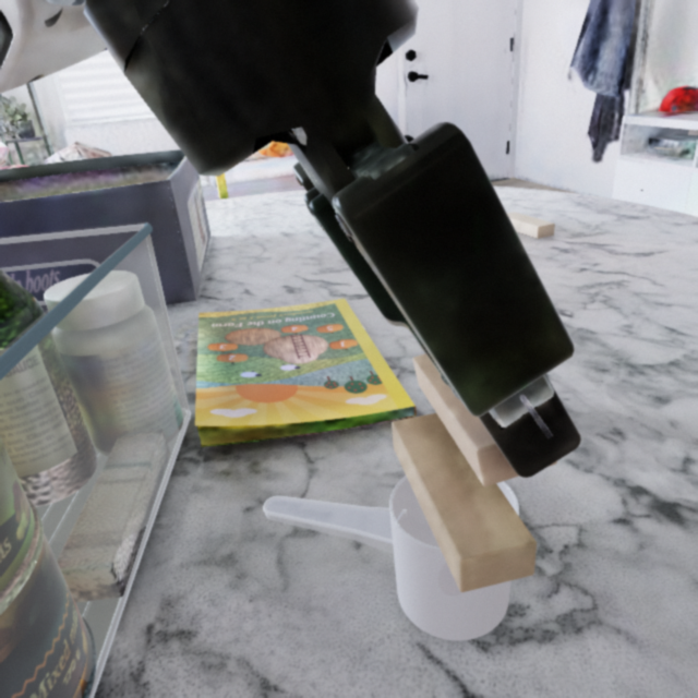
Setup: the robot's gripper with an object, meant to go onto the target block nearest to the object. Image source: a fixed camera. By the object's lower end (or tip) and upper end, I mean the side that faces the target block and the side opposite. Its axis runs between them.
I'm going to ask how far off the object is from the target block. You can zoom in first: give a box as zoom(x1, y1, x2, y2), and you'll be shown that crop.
zoom(310, 380, 620, 690)
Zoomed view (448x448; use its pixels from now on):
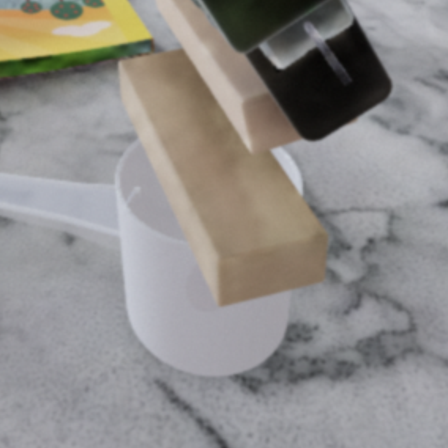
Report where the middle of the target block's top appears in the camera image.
(207, 132)
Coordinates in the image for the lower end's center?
(241, 56)
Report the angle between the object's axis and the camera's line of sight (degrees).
57°
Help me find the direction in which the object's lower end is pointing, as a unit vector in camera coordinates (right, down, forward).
[0.26, 0.89, 0.39]
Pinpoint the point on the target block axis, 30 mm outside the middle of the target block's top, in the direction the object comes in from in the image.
(207, 29)
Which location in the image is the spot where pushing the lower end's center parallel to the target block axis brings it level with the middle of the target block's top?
(240, 90)
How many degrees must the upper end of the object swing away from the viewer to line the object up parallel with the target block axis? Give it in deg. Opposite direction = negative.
-1
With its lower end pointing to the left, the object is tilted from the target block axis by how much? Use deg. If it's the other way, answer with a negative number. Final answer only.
-11
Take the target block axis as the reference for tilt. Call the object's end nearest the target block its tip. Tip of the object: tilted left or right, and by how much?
Right by 11°
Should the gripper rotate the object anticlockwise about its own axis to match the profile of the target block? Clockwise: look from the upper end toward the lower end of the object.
yes
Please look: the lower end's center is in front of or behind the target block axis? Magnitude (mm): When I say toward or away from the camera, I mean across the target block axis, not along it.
behind, 18.1 mm
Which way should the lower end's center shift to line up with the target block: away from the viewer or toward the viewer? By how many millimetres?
toward, 18.1 mm
